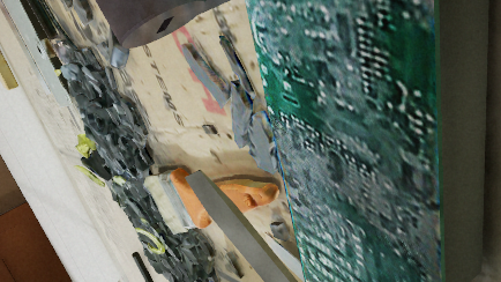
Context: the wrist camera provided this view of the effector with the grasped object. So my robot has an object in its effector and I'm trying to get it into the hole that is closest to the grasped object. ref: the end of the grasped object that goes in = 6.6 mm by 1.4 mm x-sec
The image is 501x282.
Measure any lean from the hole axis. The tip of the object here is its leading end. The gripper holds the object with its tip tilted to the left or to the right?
The tip is tilted to the left.
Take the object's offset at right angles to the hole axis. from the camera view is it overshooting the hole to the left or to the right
to the left
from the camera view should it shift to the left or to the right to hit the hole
to the right
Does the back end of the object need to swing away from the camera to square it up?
No
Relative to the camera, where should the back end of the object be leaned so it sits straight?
Toward the camera
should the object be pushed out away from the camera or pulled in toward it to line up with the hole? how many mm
pushed out away from the camera, 5.9 mm
